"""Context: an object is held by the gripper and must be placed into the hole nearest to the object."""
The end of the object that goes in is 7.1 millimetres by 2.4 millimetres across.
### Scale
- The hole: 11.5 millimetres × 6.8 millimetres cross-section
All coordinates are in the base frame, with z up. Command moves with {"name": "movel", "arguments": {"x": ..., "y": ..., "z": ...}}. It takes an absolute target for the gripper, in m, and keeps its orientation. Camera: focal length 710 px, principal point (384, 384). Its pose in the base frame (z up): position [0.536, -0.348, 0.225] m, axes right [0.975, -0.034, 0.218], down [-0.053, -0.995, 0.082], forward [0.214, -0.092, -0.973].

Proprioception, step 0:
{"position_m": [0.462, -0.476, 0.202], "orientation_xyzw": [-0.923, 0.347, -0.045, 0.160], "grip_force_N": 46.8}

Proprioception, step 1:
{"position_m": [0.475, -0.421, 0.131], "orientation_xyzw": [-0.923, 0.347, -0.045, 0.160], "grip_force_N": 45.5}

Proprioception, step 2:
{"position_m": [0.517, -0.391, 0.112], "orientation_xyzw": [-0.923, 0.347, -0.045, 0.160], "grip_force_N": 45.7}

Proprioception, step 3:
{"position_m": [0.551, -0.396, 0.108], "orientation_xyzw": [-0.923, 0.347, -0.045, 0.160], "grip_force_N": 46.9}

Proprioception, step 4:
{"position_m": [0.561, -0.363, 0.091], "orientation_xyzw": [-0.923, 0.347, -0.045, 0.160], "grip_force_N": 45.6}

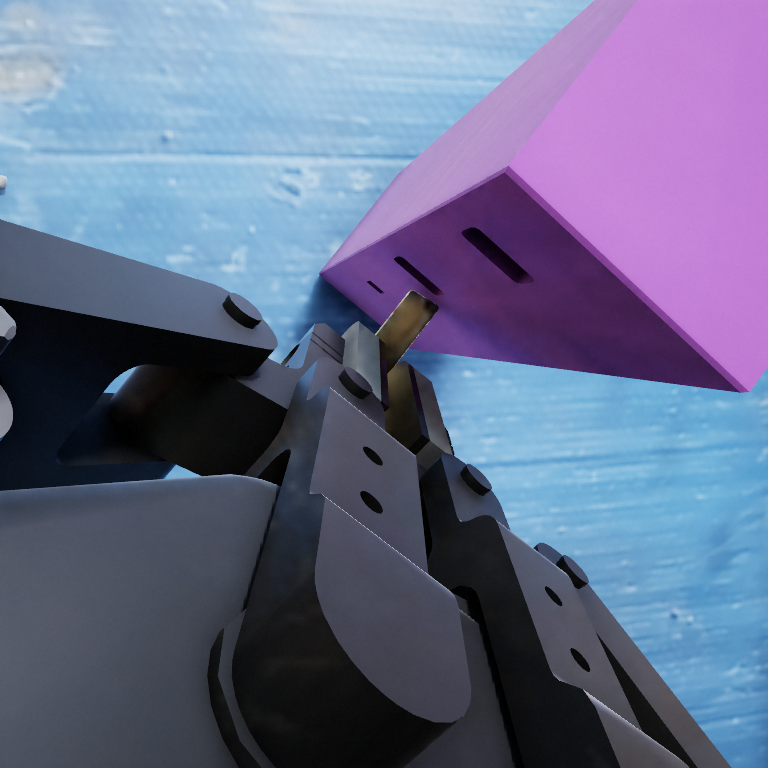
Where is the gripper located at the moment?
[0.561, -0.363, 0.091]

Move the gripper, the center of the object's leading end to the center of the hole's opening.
{"name": "movel", "arguments": {"x": 0.557, "y": -0.359, "z": 0.098}}

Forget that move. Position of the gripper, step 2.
[0.517, -0.391, 0.112]

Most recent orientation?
[-0.923, 0.347, -0.045, 0.160]
